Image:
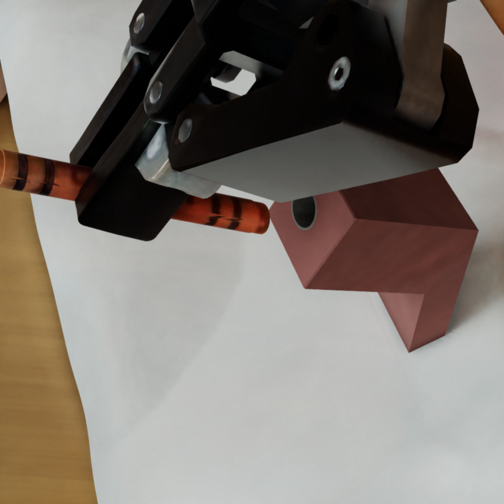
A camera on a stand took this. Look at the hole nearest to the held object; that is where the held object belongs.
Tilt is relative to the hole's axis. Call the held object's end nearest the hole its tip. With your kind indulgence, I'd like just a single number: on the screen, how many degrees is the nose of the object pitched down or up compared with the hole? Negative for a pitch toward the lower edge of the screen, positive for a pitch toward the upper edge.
-5°

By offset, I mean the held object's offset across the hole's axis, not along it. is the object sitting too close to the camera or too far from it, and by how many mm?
too close to the camera, 7.3 mm

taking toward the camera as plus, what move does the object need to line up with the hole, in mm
-7.3 mm

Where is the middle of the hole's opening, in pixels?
x=303, y=207

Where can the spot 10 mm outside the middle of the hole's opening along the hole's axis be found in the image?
x=275, y=205

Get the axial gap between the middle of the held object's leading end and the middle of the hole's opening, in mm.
18.7

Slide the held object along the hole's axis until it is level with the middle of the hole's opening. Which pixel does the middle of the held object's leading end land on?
x=317, y=223

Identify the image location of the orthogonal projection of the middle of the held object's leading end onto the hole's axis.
x=250, y=202
